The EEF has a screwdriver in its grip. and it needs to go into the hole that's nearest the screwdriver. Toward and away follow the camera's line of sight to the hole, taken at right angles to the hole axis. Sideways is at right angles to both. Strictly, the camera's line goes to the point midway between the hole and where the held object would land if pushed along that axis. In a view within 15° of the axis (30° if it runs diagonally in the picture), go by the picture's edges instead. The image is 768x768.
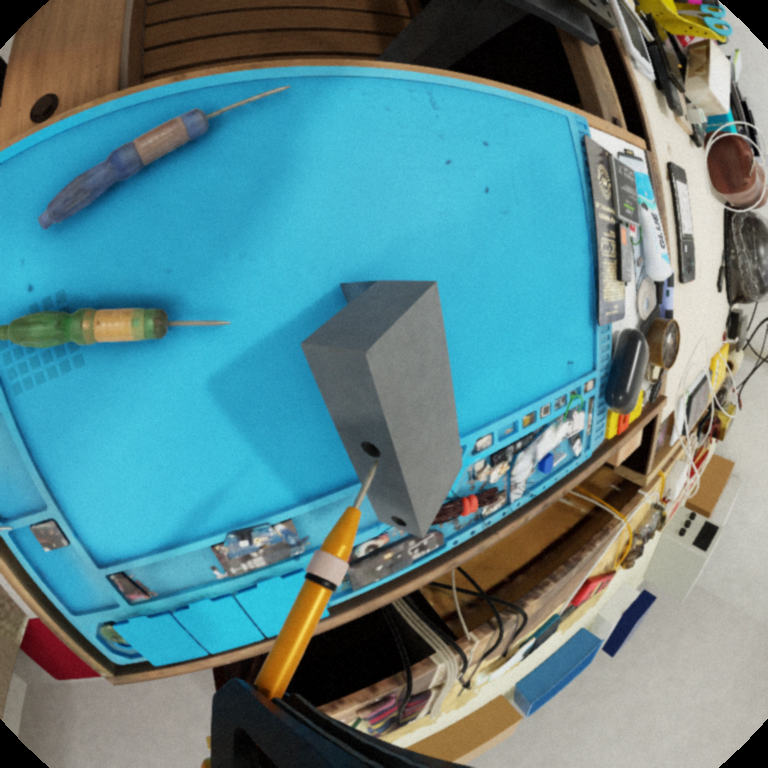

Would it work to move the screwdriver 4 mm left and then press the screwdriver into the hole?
Not yet. Swing the screwdriver's tail end 10° left, pivoting on its leading end. Then make that move, and slide it straight in.
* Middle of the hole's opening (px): (370, 449)
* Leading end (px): (377, 460)
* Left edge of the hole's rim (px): (361, 442)
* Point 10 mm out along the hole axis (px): (353, 472)
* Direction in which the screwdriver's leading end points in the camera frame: [0.36, -0.71, 0.61]
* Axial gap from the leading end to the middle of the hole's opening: 2 mm
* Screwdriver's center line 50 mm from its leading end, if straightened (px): (280, 590)
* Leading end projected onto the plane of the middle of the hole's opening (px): (380, 456)
